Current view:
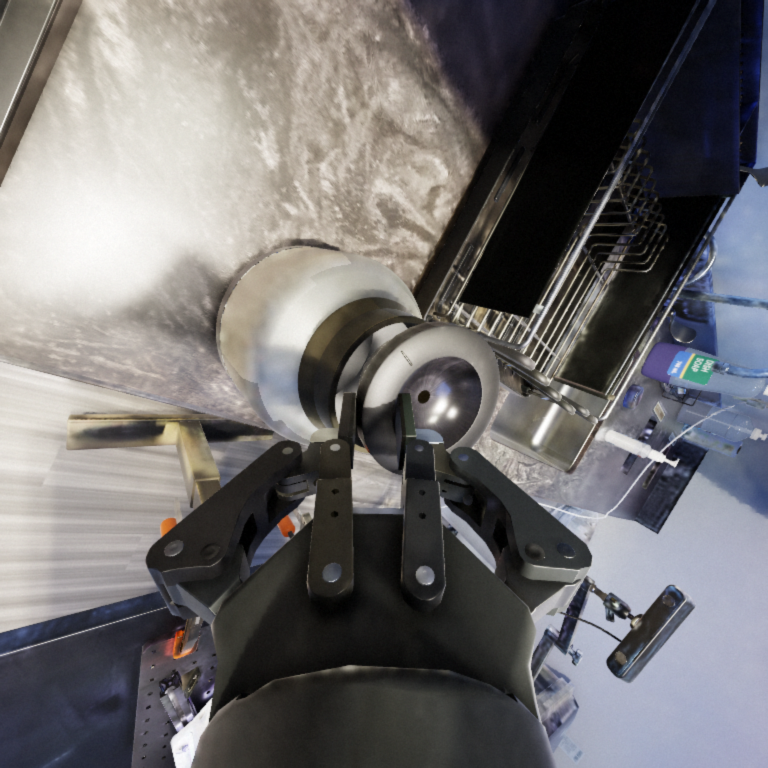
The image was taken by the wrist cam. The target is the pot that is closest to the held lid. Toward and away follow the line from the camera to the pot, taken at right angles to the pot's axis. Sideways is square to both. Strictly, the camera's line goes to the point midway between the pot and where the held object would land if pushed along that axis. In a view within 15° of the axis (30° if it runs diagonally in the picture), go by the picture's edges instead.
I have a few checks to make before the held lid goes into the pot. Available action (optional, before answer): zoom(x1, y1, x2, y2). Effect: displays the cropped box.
zoom(220, 200, 460, 440)
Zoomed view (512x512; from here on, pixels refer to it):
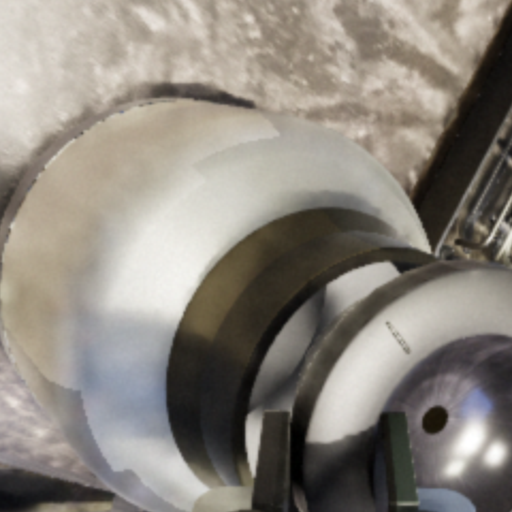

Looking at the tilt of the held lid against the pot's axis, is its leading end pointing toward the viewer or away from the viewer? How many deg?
9 degrees away

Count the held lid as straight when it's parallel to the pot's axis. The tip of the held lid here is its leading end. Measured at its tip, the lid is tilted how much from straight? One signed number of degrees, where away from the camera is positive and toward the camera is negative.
+9°

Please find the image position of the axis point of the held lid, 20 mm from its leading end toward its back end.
(424, 413)

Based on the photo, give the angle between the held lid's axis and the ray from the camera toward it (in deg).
36

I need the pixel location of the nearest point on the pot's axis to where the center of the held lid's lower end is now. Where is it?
(389, 412)

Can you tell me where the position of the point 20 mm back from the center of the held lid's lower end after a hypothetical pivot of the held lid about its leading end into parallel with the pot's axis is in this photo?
(433, 414)

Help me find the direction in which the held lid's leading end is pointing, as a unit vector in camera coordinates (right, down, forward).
[-0.44, -0.33, 0.84]

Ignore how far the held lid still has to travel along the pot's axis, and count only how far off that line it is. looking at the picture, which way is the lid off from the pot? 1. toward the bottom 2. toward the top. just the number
2

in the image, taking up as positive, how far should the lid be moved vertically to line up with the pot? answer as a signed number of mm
-6 mm

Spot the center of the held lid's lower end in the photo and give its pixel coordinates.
(391, 389)

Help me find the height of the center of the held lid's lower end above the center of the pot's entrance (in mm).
8

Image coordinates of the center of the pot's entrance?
(374, 403)

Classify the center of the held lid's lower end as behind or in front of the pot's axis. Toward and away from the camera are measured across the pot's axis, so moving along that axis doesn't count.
in front

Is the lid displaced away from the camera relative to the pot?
No

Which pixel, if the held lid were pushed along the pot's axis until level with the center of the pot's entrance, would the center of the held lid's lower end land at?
(376, 381)

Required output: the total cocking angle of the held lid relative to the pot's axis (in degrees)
9
